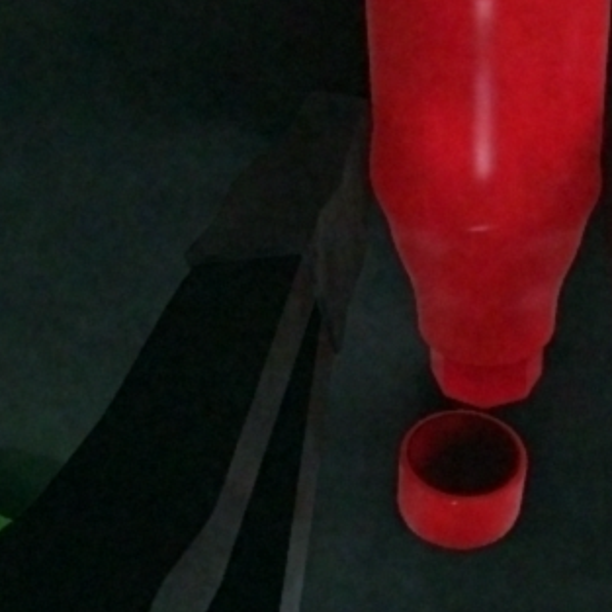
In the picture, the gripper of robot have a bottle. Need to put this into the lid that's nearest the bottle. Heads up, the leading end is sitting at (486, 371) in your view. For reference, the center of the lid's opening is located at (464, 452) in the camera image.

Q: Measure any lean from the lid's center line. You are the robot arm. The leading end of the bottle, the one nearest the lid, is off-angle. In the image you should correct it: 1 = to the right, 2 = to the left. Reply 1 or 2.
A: 2

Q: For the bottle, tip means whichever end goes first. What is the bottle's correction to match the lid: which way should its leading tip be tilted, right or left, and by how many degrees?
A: Left, 5 degrees

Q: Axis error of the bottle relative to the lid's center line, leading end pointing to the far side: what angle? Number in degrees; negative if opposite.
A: -1

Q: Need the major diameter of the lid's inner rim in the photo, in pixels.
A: 108

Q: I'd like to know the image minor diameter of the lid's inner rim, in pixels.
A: 78

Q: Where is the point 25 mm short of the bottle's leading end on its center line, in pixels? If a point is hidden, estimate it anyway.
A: (487, 225)

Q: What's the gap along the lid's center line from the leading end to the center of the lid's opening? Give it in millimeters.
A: 21 mm

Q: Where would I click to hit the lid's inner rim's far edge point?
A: (468, 414)

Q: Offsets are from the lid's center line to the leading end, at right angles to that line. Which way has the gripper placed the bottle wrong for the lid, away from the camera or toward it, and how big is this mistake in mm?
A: Toward the camera, 4 mm.

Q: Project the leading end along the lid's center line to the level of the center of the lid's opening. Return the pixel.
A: (474, 473)

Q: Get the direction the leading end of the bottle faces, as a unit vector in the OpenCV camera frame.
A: [0.00, 0.81, 0.59]

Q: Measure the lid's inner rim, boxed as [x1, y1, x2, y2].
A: [410, 414, 517, 493]
